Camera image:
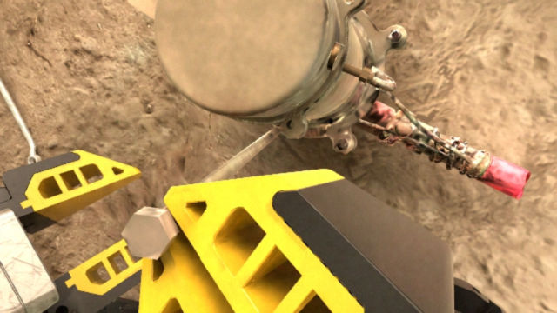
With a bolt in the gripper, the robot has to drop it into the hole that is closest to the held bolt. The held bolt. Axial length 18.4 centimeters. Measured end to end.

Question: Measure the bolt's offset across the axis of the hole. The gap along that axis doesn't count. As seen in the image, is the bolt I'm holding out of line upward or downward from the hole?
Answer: downward
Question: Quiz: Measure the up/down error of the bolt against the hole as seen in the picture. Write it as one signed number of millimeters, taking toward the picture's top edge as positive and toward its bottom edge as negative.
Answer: -2.6 mm
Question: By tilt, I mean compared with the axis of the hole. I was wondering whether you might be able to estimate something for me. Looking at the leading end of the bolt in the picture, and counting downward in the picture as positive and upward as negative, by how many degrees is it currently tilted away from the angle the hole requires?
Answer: -5°
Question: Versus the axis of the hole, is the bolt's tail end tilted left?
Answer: no
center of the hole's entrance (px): x=290, y=124
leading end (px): x=278, y=129
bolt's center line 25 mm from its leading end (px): x=272, y=134
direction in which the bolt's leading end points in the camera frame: [0.15, -0.19, 0.97]
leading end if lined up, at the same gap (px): x=289, y=125
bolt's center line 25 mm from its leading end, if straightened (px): x=267, y=130
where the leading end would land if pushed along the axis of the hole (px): x=280, y=128
